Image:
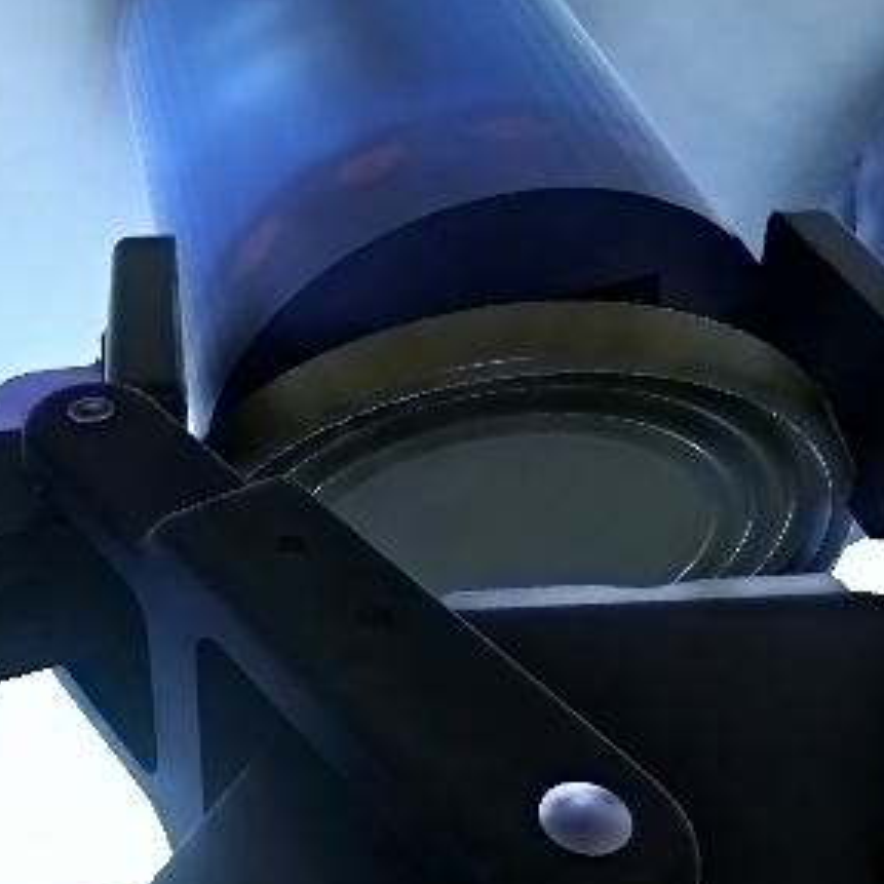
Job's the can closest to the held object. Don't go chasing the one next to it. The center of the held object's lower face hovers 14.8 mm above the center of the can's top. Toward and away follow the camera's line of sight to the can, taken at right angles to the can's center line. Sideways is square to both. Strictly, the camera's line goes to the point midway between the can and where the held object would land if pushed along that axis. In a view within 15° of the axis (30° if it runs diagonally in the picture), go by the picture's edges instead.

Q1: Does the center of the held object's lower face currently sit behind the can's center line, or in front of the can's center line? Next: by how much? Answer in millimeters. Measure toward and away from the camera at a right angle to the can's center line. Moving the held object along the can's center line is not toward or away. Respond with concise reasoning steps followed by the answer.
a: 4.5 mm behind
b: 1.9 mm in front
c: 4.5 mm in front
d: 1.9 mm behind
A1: Leading end at [495, 520], can at [500, 437]
Gap along the axis ≈ 14.8 mm
Pushed straight on, it lands at [458, 427]
Its miss has a component of 25.0 px toward the viewer
Scale that way ≈ 5.59 px/mm
Offset = 25.0 / 5.59 = 4.5 mm
Answer: c
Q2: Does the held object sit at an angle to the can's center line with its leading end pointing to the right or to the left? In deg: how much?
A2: 9° right
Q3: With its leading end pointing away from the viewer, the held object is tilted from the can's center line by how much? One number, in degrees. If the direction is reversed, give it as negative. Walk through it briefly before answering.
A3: Leading end at [495, 520]
10 mm back along its center line: [512, 600]
If it were straight, that would be at [524, 591]
The difference has a component of 6.0 px away from the viewer
At about 5.64 px/mm, that's 6.0 / 5.64 = 1.1 mm
Its back end leans asin(1.1 / 10) = 6° that way, so its leading end points toward the viewer
Answer: -6
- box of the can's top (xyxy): [203, 189, 788, 629]
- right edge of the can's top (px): [786, 322]
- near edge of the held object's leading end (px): [401, 322]
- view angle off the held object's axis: 59°
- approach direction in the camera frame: [-0.18, -0.61, 0.77]
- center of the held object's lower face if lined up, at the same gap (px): [540, 529]
